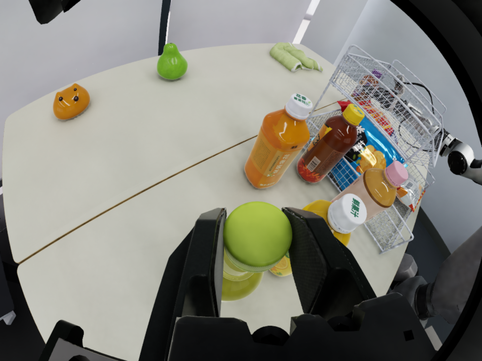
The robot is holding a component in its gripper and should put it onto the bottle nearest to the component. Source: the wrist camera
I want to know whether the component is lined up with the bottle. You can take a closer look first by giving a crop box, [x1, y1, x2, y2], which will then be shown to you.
[200, 220, 300, 320]
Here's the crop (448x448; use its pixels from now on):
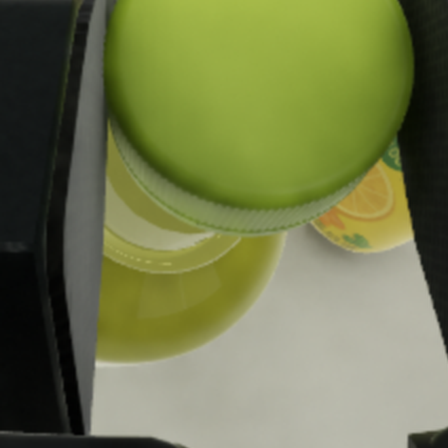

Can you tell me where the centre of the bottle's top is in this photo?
(190, 146)

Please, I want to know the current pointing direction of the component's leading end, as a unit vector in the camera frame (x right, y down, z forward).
[-0.02, 0.53, 0.85]

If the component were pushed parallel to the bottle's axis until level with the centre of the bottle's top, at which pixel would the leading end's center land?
(186, 157)

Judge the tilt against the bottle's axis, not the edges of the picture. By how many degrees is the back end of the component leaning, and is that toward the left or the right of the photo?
13°, toward the left.

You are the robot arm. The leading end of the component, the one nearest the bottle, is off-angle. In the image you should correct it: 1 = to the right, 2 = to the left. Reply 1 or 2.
2

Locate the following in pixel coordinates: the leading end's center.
(246, 103)

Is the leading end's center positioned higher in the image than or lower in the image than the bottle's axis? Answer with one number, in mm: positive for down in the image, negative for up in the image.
+2

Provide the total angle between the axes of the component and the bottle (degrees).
13 degrees
